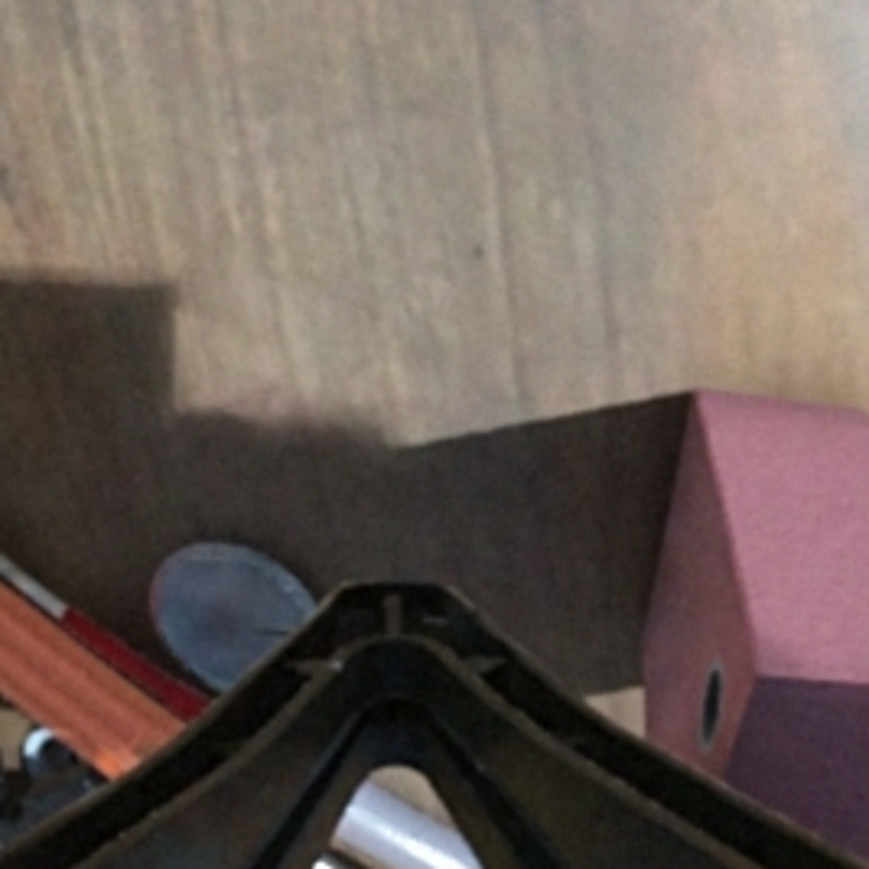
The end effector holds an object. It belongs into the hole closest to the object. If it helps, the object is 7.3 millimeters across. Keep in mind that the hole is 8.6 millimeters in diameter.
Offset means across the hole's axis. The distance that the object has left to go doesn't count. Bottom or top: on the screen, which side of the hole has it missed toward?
top
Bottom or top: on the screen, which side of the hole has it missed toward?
top
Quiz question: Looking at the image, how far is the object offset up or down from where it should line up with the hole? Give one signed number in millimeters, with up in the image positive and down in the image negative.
+3 mm
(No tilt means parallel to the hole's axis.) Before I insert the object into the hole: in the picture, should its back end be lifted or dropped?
Lifted
